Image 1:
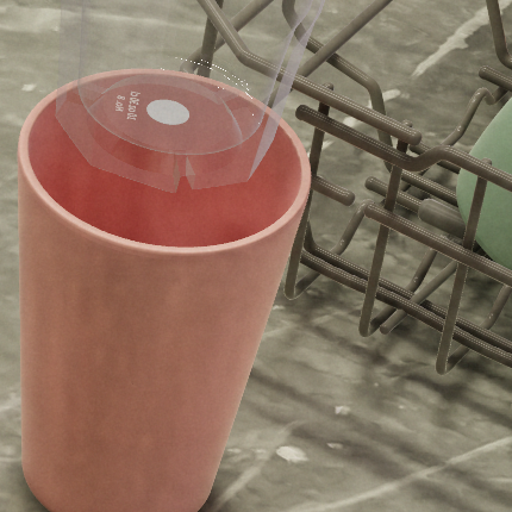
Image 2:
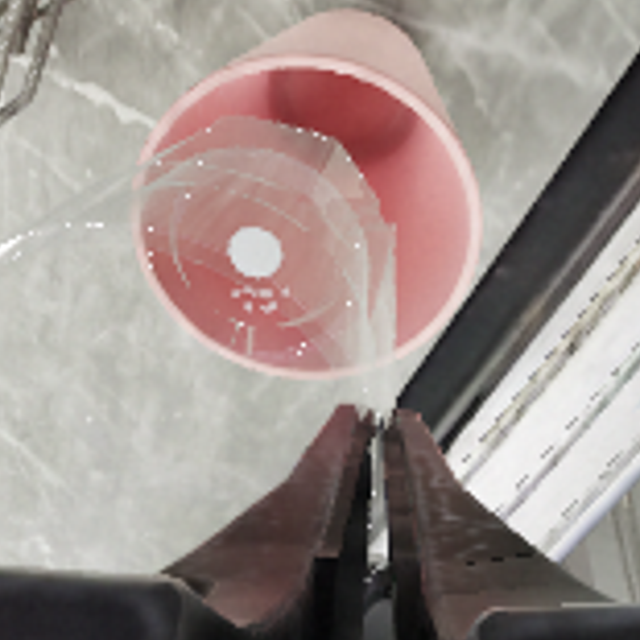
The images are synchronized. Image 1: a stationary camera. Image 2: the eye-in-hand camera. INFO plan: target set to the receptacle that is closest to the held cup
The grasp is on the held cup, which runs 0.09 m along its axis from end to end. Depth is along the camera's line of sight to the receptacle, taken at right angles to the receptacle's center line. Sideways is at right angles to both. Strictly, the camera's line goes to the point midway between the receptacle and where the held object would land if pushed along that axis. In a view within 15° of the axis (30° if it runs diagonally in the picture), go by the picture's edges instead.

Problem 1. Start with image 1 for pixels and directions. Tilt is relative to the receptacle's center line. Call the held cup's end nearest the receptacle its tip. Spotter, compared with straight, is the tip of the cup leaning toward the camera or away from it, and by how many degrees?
Toward the camera, 4°
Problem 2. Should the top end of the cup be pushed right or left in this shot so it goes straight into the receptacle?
Left.
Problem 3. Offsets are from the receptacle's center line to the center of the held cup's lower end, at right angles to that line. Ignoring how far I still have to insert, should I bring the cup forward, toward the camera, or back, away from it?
I should bring it forward.
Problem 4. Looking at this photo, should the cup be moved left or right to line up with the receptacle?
It should be moved right.
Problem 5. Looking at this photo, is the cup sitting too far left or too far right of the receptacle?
It's sitting too far left.
